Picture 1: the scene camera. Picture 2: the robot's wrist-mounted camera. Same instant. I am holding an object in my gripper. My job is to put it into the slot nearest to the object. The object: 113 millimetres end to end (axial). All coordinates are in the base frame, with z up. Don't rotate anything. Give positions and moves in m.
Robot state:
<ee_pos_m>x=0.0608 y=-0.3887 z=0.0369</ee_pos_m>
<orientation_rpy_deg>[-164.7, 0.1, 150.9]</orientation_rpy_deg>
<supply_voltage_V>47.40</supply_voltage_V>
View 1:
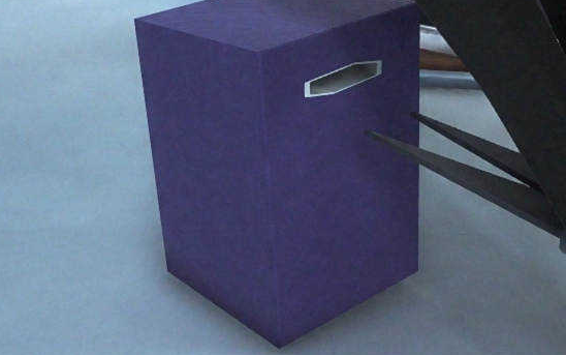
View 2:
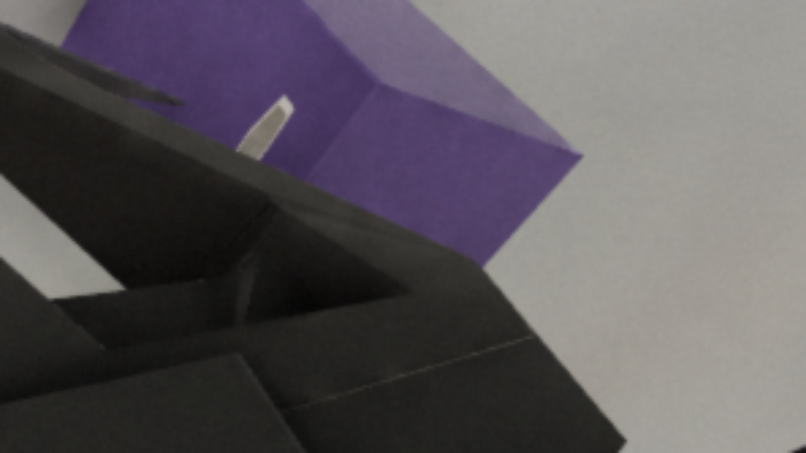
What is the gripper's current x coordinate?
0.0608
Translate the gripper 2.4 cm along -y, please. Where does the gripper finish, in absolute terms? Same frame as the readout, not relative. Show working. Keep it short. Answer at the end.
Now at x=0.0608 y=-0.3887 z=0.0369
Move by x=0.0000 y=-0.0240 z=0.0000
x: 0.0608 + 0.0000 = 0.0608
y: -0.3887 - 0.0240 = -0.4127
z: 0.0369 + 0.0000 = 0.0369
Answer: x=0.0608 y=-0.4127 z=0.0369
